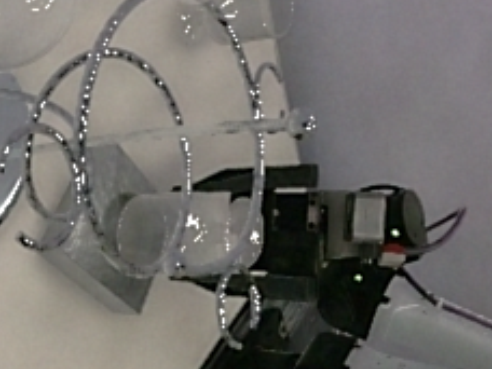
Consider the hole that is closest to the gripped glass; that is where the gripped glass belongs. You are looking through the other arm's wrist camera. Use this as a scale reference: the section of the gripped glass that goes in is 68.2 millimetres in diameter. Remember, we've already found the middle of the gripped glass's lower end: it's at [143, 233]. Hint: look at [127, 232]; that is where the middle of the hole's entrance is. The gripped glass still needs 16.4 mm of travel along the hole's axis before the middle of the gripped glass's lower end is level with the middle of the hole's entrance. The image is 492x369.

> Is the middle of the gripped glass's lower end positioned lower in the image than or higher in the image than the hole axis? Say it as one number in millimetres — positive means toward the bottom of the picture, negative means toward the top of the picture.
+0.8
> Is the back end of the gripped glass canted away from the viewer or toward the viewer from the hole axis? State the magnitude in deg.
toward, 1 degree
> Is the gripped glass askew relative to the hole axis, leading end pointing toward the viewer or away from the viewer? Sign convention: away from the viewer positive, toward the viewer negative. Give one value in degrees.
+1
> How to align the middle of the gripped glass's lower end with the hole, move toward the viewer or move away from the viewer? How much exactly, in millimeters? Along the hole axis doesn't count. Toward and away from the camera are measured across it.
Hard to tell from this view: somewhere between 8.0 mm toward and 5.0 mm away. A closer look or another angle would help.
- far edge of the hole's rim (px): [153, 232]
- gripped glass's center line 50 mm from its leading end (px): [185, 233]
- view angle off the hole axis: 46 degrees
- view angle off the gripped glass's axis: 47 degrees
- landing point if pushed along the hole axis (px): [130, 233]
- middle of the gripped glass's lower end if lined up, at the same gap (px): [140, 232]
